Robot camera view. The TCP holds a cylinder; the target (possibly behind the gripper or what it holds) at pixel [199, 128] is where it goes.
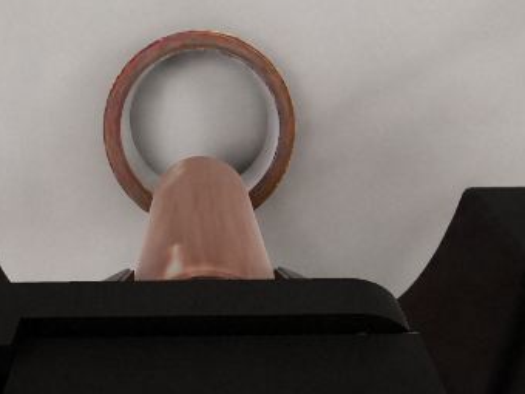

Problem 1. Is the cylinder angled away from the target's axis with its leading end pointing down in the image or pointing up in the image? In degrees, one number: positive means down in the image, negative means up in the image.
-4

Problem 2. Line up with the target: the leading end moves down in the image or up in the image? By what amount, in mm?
Up, 31 mm

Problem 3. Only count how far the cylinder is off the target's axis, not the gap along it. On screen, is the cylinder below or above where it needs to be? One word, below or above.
below
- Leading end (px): x=201, y=203
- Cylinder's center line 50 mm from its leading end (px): x=201, y=257
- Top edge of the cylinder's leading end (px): x=200, y=155

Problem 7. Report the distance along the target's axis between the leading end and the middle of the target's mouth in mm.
Unclear from nearly end-on: probably 0 to 23 mm. A side view would help.
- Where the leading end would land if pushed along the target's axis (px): x=200, y=193
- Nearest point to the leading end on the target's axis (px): x=200, y=134
